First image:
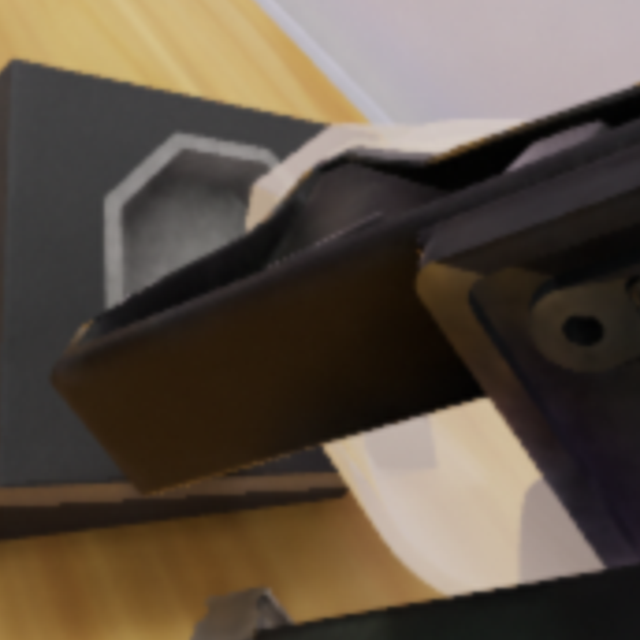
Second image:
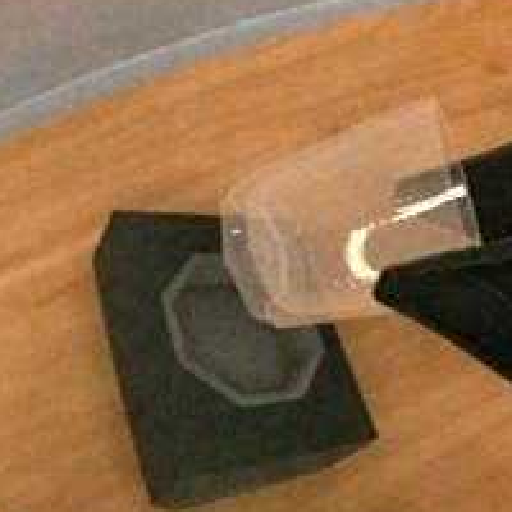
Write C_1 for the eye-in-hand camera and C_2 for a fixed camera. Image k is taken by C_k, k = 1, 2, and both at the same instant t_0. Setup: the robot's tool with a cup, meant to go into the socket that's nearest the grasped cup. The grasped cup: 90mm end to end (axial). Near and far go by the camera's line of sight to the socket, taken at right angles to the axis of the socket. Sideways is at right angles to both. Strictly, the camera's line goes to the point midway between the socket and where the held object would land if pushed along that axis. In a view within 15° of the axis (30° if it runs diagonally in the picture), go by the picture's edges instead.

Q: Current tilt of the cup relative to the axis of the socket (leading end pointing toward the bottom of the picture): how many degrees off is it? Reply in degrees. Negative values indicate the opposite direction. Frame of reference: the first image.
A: -21
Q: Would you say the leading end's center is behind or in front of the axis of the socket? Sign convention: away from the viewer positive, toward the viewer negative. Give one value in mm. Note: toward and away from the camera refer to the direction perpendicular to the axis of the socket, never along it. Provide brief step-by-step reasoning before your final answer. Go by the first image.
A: The first image: leading end at (354, 249), socket at (235, 271)
The second image: leading end at (258, 253), socket at (246, 324)
Let g be the gap along the axis, d the offset away from the first image's camera, and s the offset downward in the first image
s ≈ 9.2 mm
In the first image it looks 30.0 mm out along the axis: 0.61 g + 0.79 d - 0.02 s = 30.0
In the second image it looks -16.6 mm across the axis (right is positive): -0.98 d + 0.21 s = -16.6
Solving: g = 25.0 mm, d = 18.9 mm
Answer: +18.9
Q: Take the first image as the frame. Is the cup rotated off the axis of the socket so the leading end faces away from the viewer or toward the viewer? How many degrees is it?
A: 28° away
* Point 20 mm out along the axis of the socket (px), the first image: (278, 248)
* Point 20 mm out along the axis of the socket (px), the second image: (267, 301)
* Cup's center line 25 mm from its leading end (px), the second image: (311, 238)
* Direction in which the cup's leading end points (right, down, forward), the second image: [-0.93, 0.21, 0.29]
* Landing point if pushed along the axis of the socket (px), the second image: (234, 284)
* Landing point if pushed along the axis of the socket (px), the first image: (298, 277)
